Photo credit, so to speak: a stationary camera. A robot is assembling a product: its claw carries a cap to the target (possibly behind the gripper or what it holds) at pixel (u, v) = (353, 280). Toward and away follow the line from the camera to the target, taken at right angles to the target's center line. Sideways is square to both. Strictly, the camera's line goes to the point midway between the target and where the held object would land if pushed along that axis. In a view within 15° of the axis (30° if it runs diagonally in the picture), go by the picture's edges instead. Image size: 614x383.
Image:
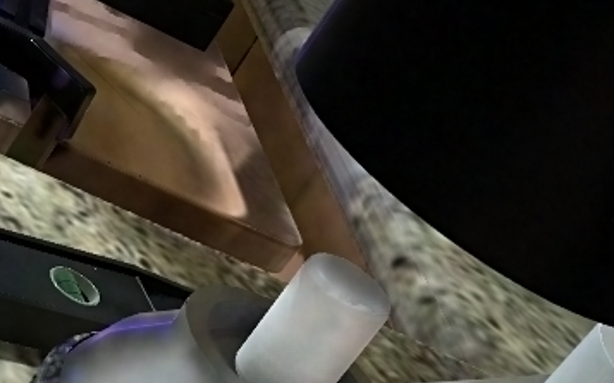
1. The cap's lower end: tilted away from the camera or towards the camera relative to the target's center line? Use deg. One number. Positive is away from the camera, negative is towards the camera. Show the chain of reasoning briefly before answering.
If it were straight, the cap would be seen about 75° from end-on
It's seen about 75° from end-on
Its top leans 75 - 75 = 0°
Final answer: 0
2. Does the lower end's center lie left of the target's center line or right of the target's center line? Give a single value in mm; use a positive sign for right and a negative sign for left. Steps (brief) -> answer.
Lower end at [482, 180], target at [353, 280]
Gap along the axis ≈ 18.6 mm
Pushed straight on, it lands at [386, 301]
Its miss has a component of 38.5 px right
Scale that way ≈ 8.41 px/mm
Offset = 38.5 / 8.41 = 4.6 mm
Final answer: 4.6
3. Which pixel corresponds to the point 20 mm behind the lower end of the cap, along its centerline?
[597, 35]
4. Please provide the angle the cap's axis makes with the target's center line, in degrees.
1°
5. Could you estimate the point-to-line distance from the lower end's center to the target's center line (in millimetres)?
4.7 mm
